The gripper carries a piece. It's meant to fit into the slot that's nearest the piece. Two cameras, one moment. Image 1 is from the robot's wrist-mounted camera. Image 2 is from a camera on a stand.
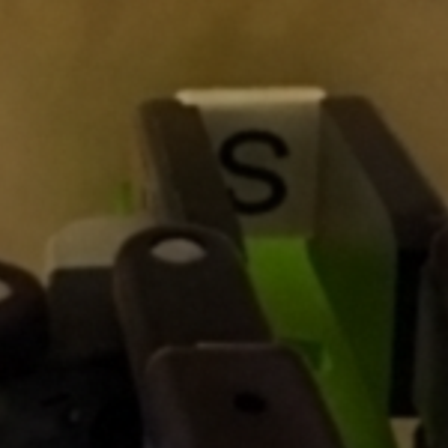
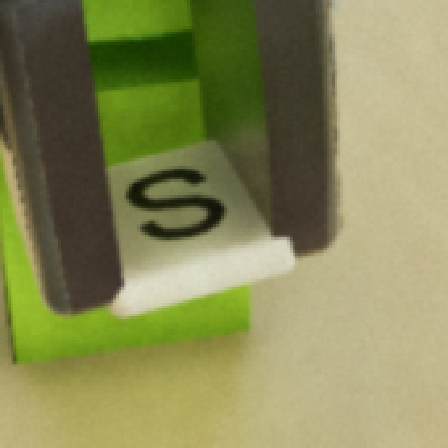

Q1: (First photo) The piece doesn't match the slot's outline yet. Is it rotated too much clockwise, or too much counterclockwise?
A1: It's rotated too much counterclockwise.
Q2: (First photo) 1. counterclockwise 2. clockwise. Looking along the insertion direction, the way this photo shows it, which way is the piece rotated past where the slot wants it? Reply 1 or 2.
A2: 1
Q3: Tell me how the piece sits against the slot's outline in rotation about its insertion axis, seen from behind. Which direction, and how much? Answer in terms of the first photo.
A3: Counterclockwise, 6.1 degrees
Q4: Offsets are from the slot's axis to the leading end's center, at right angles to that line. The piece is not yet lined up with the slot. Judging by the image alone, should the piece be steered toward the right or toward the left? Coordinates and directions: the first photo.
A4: Toward the right
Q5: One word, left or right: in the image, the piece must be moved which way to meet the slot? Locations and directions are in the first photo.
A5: right
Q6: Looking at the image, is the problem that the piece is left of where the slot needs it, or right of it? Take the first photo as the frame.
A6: It's left of it.
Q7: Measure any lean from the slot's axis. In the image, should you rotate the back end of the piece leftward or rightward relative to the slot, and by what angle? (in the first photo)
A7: Rightward, 4.7°
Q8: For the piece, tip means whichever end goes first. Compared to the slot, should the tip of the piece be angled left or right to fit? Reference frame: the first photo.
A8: Left.
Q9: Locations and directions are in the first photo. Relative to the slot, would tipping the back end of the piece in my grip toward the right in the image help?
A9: Yes
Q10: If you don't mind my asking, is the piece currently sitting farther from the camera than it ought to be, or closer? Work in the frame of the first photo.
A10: farther
